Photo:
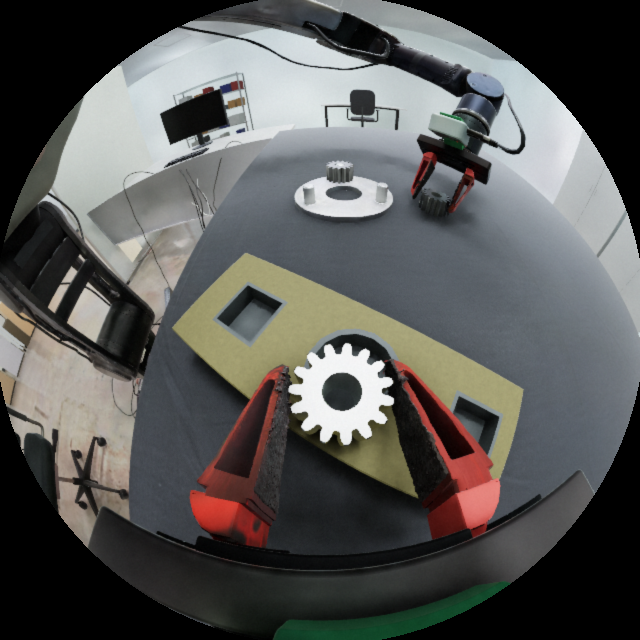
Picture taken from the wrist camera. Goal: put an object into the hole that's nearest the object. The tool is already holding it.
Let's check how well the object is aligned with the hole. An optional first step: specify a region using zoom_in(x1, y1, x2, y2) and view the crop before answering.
zoom_in(200, 260, 490, 550)
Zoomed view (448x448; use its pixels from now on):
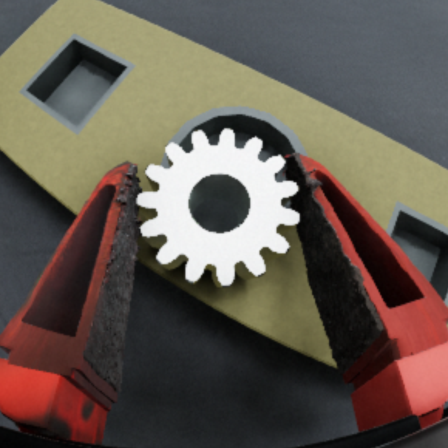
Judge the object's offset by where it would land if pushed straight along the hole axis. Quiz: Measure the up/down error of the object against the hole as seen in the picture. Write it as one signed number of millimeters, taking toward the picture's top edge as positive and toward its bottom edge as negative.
-16.5 mm
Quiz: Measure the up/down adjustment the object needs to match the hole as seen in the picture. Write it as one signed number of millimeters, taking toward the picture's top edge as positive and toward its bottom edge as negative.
+16.5 mm
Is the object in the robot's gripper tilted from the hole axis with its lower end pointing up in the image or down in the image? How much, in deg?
0°
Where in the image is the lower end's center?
x=214, y=221
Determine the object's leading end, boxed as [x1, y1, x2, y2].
[148, 161, 279, 287]
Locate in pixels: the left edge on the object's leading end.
x=148, y=221
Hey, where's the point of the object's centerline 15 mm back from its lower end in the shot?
x=217, y=211
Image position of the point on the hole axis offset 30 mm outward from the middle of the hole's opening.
x=245, y=135
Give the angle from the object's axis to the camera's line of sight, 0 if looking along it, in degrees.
11
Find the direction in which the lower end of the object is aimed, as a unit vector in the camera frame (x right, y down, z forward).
[0.03, 0.53, 0.85]
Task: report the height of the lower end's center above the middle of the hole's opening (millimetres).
0.8
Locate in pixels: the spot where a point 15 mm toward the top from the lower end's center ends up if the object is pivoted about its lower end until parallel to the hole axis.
x=215, y=211
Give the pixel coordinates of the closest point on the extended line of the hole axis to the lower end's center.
x=236, y=172
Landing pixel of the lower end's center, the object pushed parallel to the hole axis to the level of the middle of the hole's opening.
x=214, y=221
